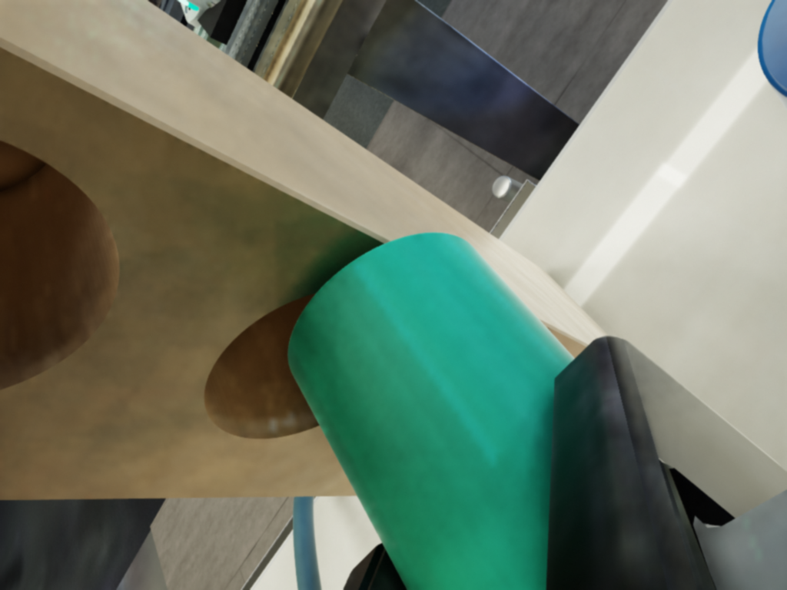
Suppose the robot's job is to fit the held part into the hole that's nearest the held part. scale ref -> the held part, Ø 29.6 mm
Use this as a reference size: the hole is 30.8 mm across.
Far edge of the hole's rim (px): (344, 412)
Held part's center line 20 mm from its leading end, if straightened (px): (467, 433)
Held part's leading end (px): (387, 316)
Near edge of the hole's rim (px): (269, 312)

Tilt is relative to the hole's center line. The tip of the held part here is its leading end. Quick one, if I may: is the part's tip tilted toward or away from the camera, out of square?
Toward

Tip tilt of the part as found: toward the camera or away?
As found, the tip is tilted 3° toward the camera.

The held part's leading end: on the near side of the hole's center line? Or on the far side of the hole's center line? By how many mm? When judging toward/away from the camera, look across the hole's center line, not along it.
5.8 mm to the near side

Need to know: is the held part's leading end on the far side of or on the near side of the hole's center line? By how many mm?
5.8 mm to the near side
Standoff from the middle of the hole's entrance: 2.9 mm
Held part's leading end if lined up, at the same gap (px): (320, 384)
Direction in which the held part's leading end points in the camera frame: [-0.49, -0.67, 0.55]
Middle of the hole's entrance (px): (312, 369)

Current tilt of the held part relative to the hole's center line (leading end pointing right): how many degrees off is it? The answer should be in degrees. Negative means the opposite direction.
-1

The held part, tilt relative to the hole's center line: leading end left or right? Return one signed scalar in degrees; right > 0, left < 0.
-1
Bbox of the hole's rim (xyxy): [204, 289, 405, 438]
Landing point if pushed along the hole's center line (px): (378, 302)
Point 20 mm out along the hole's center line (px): (374, 487)
